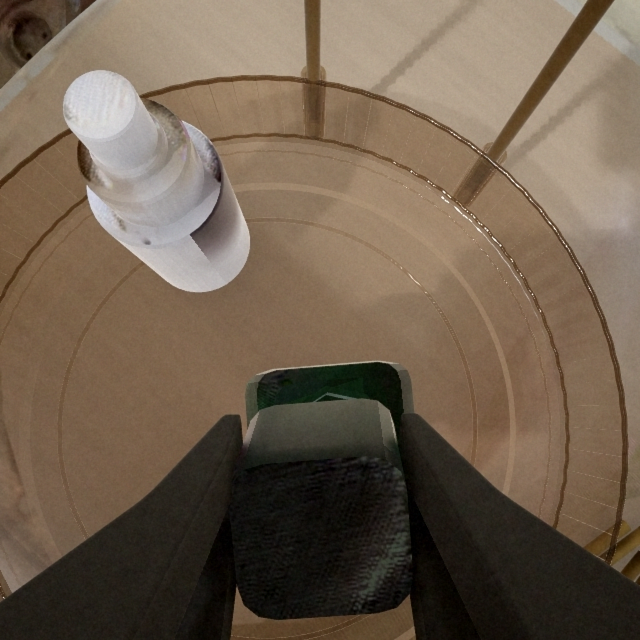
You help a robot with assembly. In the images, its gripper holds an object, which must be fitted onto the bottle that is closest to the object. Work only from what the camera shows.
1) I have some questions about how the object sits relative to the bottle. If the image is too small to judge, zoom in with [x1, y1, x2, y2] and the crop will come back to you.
[160, 330, 440, 610]
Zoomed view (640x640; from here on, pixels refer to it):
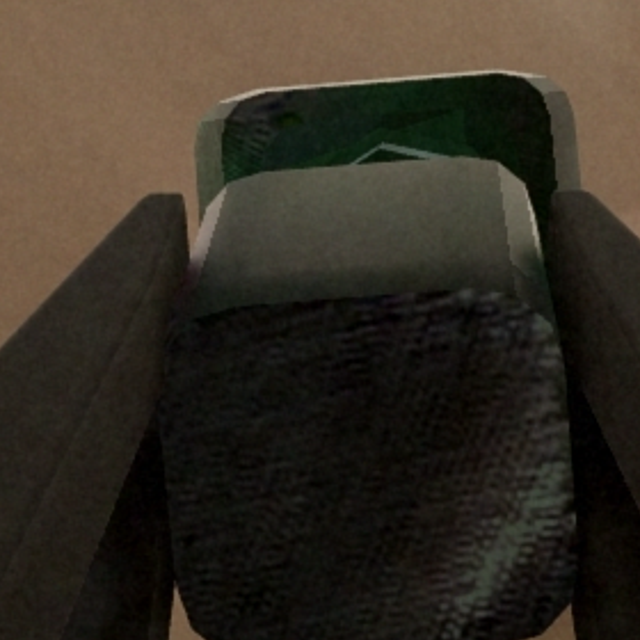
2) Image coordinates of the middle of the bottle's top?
[403, 251]
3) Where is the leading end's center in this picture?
[375, 318]
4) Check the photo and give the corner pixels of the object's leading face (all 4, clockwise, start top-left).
[195, 177], [529, 151], [552, 457], [226, 481]
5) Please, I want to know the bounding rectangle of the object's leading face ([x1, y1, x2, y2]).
[195, 151, 552, 481]
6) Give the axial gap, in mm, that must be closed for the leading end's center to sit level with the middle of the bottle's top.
Unclear from nearly end-on: about 0 to 9 mm. A look from the side would help.
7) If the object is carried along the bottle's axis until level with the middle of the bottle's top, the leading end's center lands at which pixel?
[374, 312]
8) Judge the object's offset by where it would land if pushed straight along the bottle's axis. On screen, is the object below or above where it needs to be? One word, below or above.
below
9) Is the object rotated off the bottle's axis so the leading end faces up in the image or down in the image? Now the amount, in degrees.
14.2 degrees up
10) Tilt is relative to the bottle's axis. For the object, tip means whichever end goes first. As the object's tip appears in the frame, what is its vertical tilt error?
Tip tilted up
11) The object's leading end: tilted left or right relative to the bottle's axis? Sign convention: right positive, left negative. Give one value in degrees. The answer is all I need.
+1.4
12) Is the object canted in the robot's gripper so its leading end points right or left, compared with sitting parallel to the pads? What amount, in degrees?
1.9 degrees right
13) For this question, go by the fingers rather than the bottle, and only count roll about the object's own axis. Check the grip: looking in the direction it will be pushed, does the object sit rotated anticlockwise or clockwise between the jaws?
It sits rotated anticlockwise between the jaws.
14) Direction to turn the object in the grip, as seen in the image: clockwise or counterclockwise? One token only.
clockwise
